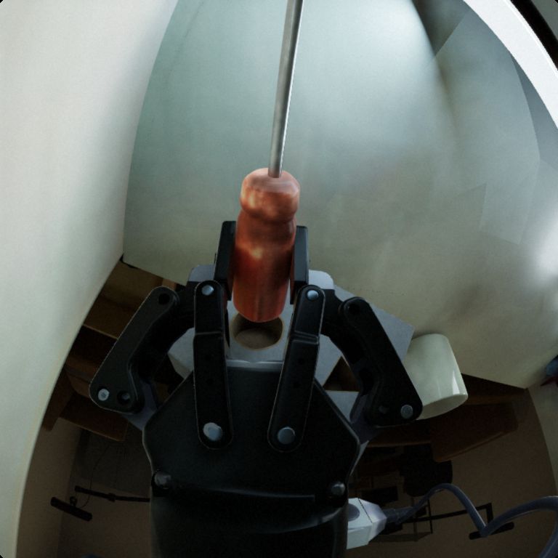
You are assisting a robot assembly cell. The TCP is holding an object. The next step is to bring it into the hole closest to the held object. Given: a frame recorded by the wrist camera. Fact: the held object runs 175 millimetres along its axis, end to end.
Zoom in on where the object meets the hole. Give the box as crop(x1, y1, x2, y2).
crop(100, 100, 410, 410)
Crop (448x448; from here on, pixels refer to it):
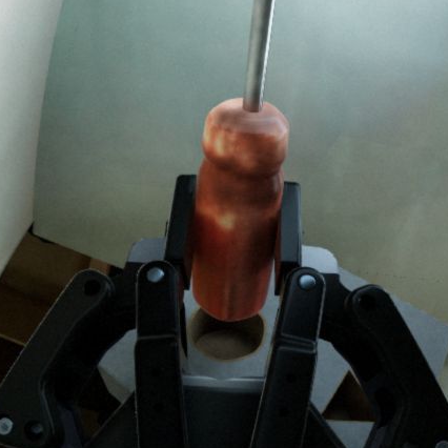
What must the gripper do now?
It's lined up and straight, so slide it straight in.
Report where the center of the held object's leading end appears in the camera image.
[230, 295]
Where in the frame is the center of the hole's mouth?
[227, 328]
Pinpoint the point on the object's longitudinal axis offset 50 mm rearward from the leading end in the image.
[238, 205]
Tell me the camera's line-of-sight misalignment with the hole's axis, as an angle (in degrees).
36°
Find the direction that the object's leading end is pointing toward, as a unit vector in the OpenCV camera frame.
[-0.11, 0.70, 0.70]
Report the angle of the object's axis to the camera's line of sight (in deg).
39°
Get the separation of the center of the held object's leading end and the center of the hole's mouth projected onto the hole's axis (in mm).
24 mm
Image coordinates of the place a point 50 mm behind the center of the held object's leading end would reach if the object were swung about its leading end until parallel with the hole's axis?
[237, 203]
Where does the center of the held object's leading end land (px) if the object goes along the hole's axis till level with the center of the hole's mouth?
[227, 327]
